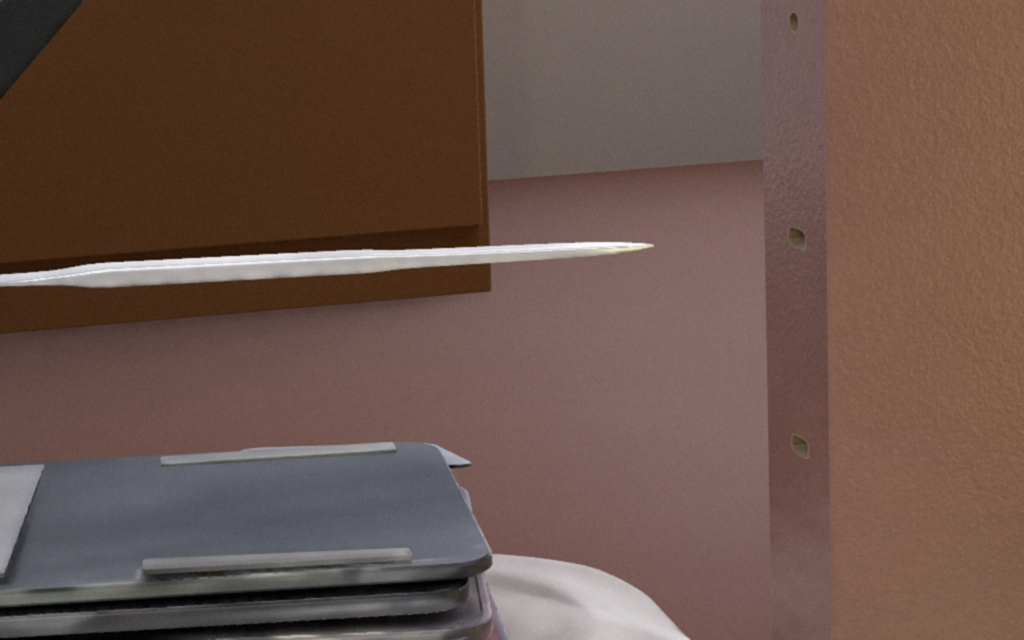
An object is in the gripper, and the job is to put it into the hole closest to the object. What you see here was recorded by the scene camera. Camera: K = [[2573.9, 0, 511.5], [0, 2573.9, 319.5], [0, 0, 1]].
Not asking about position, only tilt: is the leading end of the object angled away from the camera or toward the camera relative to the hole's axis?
away
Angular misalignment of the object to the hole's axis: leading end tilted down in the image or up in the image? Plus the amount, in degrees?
down, 3°
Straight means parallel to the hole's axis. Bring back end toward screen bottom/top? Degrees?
Toward screen bottom, 3°
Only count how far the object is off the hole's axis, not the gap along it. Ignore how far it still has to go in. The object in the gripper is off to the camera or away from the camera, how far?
Away from the camera, 2.3 mm.
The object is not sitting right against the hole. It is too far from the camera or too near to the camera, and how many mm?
Too far from the camera, by 2.3 mm.
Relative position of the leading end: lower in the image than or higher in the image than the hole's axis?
higher
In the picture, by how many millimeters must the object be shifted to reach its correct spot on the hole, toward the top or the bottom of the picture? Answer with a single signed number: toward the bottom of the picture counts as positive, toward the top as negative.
+1.6 mm
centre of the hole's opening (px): [797, 238]
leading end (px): [653, 245]
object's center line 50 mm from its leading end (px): [379, 260]
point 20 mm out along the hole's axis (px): [692, 250]
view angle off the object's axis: 65°
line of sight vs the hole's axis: 65°
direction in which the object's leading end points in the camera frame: [0.93, -0.06, 0.36]
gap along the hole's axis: 26.2 mm
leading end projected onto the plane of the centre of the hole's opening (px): [790, 230]
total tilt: 4°
